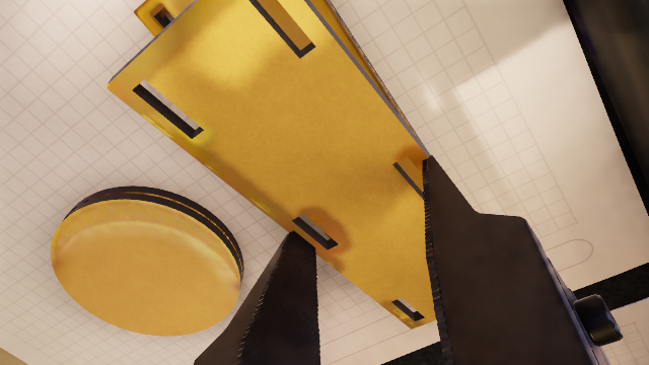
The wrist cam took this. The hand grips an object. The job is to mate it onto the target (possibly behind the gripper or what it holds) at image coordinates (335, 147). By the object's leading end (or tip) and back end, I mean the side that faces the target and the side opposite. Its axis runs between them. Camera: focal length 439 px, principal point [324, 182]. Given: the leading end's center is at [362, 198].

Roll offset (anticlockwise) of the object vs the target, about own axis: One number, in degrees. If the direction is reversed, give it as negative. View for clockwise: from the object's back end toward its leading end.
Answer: 3
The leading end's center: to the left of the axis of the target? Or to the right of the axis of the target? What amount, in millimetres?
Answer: 5.6 mm right
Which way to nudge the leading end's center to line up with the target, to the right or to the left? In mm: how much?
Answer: 5.6 mm left
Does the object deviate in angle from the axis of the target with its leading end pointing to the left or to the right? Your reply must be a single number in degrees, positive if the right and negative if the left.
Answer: -1
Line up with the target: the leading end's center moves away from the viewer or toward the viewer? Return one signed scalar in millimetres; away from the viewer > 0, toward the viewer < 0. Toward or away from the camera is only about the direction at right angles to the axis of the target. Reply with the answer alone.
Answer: -4.3
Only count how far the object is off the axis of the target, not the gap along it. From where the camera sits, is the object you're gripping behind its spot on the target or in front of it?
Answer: Behind
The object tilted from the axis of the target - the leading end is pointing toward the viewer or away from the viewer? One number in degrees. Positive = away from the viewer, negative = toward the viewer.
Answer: -10
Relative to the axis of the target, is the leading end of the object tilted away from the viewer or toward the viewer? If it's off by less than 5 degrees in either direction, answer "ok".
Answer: Toward
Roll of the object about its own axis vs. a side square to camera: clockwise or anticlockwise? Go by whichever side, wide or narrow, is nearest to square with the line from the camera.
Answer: Anticlockwise
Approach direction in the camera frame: [0.02, -0.53, 0.85]
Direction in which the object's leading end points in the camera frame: [-0.02, -0.67, 0.74]
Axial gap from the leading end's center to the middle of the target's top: 16.3 mm
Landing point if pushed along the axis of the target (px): [358, 161]
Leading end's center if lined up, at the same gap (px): [335, 182]
